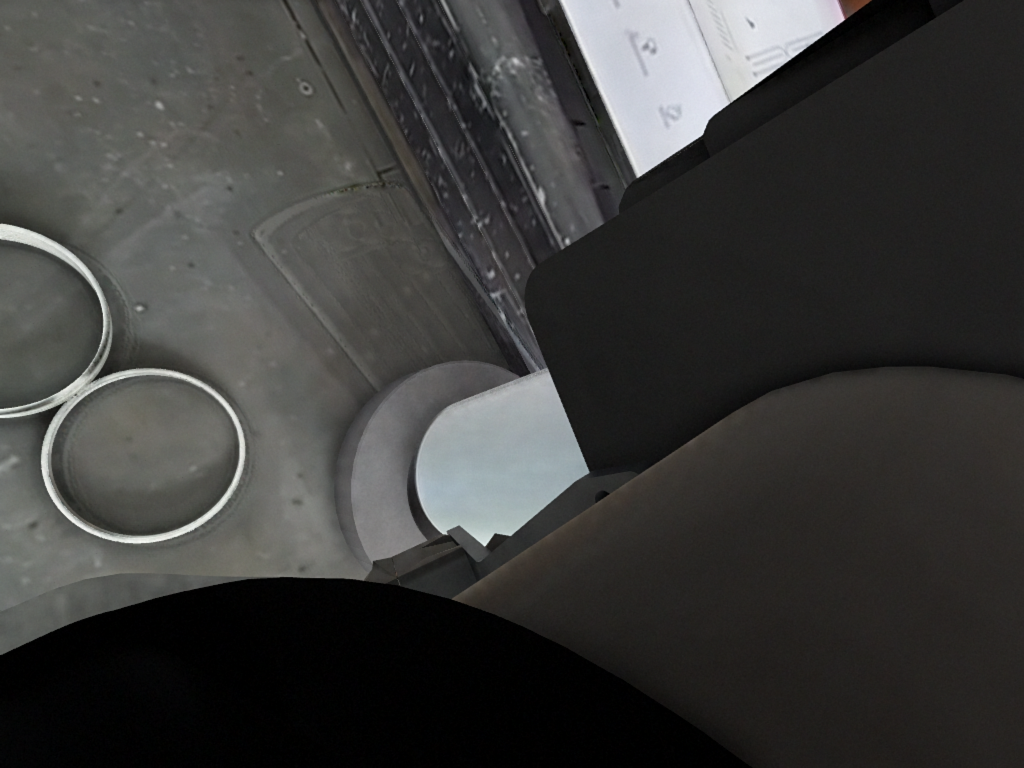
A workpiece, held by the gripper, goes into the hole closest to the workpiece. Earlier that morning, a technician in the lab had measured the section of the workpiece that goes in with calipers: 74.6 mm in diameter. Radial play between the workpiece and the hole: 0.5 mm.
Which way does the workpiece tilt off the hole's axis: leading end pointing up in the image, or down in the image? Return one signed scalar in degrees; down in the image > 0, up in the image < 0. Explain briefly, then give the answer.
Leading end at x=479, y=470
50 mm back along its center line: x=533, y=462
If it were straight, that would be at x=533, y=471
The difference has a component of 9.7 px up in the image
At about 2.27 px/mm, that's 9.7 / 2.27 = 4.3 mm
Its rear end leans asin(4.3 / 50) = 5° that way, so its leading end points down in the image
=> 5

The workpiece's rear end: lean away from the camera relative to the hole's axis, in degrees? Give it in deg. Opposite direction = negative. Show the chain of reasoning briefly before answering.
If it were straight, the workpiece would be seen about 28° from end-on
It's seen about 29° from end-on
Its rear end leans 29 - 28 = 1° away from the camera, so its leading end points towards the camera
=> 1

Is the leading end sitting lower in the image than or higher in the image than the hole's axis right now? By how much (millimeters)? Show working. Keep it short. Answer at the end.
Leading end at x=479, y=470, hole at x=474, y=483
Gap along the axis ≈ 7.9 mm
Pushed straight in, it lands at x=472, y=470
Its miss has a component of 12.5 px up in the image
Scale that way ≈ 1.93 px/mm
Offset = 12.5 / 1.93 = 6.5 mm
=> 6.5 mm higher
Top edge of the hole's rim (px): x=477, y=411
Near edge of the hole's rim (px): x=406, y=481
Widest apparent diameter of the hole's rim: 146 px
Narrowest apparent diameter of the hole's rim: 126 px
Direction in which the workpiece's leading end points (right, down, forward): [-0.52, 0.20, 0.83]
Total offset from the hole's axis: 6.6 mm
